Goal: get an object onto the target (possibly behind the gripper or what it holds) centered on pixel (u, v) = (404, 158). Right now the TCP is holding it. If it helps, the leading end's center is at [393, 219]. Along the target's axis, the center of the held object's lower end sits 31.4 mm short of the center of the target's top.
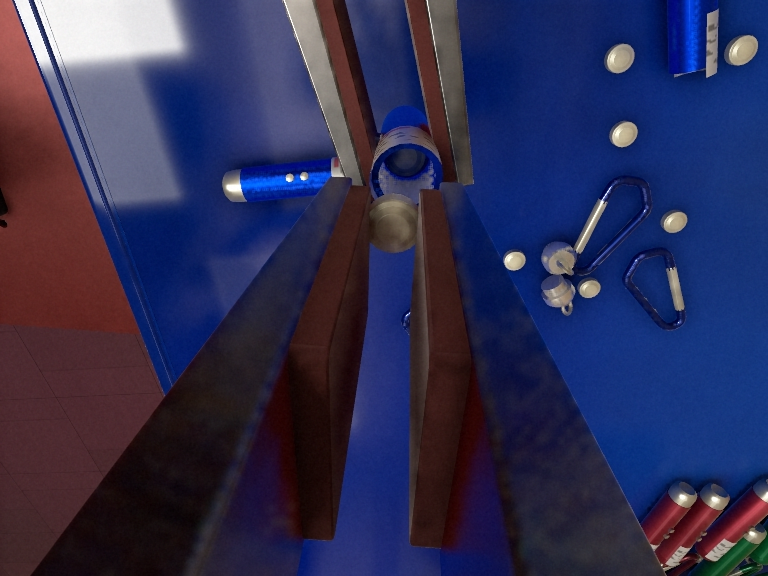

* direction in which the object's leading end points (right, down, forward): [0.05, -0.53, 0.84]
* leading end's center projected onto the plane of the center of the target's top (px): [397, 167]
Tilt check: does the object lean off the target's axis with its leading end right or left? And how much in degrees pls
1° right
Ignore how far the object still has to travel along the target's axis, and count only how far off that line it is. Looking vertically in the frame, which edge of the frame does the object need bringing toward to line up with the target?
The top edge
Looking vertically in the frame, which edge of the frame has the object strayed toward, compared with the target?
The bottom edge
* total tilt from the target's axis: 3°
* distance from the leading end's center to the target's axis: 2.6 mm
